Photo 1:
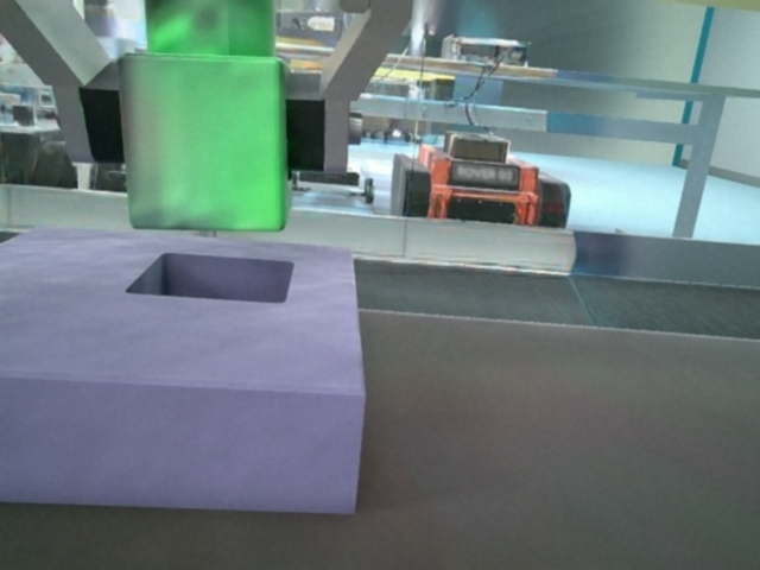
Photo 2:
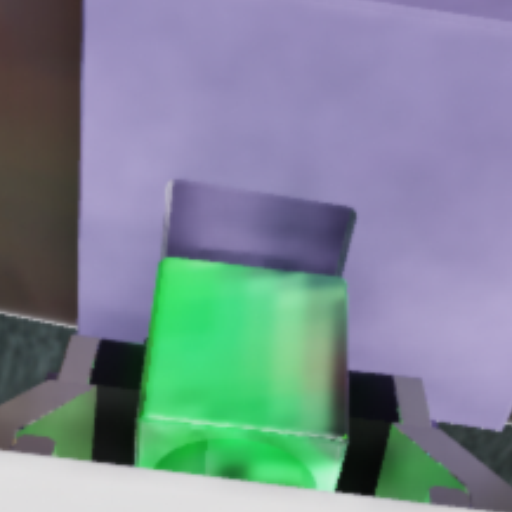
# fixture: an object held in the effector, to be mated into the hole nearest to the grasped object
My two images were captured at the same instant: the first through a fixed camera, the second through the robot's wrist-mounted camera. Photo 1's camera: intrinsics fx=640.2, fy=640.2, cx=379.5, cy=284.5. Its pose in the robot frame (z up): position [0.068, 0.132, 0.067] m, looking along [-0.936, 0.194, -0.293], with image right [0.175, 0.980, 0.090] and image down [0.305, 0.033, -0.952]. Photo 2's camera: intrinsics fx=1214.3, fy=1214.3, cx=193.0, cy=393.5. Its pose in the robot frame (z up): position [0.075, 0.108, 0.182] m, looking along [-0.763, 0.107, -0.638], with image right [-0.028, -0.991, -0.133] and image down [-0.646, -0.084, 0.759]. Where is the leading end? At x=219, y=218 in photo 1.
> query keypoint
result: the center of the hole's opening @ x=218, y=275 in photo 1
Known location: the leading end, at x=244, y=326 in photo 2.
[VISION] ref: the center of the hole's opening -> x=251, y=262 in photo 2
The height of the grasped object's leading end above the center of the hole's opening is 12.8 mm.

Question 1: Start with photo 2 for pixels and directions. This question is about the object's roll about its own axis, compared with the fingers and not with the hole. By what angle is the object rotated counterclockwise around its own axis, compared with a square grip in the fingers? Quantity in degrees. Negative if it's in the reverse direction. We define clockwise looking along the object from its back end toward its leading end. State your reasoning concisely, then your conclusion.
Across its leading end, its midline runs from x=154, y=317 to x=334, y=336
Square in the fingers, that would run from x=154, y=316 to x=334, y=336
So it's rolled about 1° counterclockwise
Answer: 1
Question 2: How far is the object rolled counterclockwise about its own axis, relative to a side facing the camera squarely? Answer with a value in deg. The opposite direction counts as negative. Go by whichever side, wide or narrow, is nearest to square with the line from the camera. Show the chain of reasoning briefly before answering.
Across its leading end, its midline runs from x=154, y=317 to x=334, y=336
Square to the camera, that would run from x=154, y=320 to x=335, y=332
So it's rolled about 3° clockwise
Answer: -3
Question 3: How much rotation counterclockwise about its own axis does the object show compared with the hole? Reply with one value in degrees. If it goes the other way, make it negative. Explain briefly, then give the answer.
Across its leading end, its midline runs from x=154, y=317 to x=334, y=336
Matched to the hole, that would run from x=154, y=316 to x=334, y=337
So it's rolled about 1° counterclockwise
Answer: 1
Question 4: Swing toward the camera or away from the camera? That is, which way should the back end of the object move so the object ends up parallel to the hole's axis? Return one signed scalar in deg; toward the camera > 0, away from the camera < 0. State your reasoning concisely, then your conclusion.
Leading end at x=244, y=326
30 mm back along its center line: x=235, y=464
If it were straight, that would be at x=224, y=461
The difference has a component of 2.0 px away from the camera
At about 3.71 px/mm, that's 2.0 / 3.71 = 0.5 mm
Its back end leans asin(0.5 / 30) = 1° that way, so its leading end points toward the camera
Answer: 1
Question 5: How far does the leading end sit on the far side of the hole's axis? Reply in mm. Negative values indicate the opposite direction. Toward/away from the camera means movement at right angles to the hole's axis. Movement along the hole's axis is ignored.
3.4
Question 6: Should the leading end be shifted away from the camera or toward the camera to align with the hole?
toward
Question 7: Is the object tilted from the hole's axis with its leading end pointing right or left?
left
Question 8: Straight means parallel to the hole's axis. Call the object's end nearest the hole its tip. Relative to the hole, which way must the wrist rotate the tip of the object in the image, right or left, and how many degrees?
Right, 3 degrees
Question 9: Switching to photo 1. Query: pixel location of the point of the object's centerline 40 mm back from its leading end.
x=212, y=32
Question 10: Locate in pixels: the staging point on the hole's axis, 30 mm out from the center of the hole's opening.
x=220, y=144
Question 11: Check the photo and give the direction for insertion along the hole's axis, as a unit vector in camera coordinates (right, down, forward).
[-0.09, 0.95, 0.29]
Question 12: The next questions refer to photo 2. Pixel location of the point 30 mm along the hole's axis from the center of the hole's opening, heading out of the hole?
x=232, y=387
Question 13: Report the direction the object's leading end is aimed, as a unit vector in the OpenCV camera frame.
[0.08, -0.78, 0.62]
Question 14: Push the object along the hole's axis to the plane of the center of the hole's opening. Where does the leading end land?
x=252, y=276
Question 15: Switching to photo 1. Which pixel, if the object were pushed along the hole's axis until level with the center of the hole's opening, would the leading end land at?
x=218, y=271
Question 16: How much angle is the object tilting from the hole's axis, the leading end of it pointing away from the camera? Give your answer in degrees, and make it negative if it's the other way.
-2
